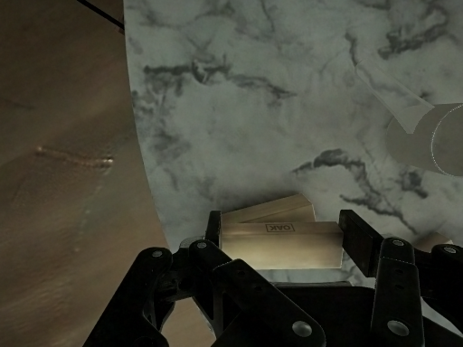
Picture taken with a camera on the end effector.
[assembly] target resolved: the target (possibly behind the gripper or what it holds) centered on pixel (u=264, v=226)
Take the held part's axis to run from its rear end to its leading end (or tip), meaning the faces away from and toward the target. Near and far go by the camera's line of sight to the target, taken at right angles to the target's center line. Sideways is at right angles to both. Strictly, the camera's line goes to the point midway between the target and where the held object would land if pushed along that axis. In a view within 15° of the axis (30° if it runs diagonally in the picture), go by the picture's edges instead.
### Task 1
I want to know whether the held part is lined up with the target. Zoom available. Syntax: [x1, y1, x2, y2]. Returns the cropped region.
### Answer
[160, 137, 370, 347]
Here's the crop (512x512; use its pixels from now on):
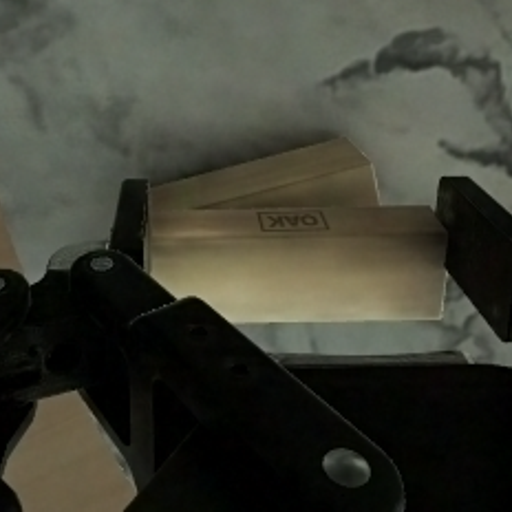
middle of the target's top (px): (253, 218)
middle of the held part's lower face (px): (285, 248)
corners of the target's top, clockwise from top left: (122, 227), (373, 161), (382, 208), (136, 273)
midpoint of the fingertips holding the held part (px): (286, 197)
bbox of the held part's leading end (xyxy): [144, 204, 430, 291]
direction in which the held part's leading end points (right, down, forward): [-0.01, -0.31, 0.95]
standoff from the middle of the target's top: 14.9 mm
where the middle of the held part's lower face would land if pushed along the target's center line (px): (274, 224)
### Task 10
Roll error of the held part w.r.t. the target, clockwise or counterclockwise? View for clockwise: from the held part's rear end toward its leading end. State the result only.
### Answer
clockwise
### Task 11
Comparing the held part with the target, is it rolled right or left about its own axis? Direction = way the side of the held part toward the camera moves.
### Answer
right
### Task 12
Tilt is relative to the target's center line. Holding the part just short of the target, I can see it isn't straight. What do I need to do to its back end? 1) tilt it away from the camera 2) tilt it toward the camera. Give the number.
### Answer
2
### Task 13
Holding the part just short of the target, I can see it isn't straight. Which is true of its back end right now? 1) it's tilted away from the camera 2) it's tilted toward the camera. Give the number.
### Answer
1
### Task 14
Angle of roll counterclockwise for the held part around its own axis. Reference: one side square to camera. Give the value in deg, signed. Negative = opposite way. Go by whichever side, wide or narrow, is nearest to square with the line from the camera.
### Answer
-17
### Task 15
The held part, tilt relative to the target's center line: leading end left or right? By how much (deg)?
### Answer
right, 5°
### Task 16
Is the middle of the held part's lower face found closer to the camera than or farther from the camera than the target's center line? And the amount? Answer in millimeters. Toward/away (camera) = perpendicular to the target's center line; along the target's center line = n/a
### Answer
farther, 4.6 mm
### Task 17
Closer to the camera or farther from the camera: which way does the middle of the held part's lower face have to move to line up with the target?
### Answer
closer
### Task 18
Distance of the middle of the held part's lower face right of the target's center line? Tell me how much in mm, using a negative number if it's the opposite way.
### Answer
4.6
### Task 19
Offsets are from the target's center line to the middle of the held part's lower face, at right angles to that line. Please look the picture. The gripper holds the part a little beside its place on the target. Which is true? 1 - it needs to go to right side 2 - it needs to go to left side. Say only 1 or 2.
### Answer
2
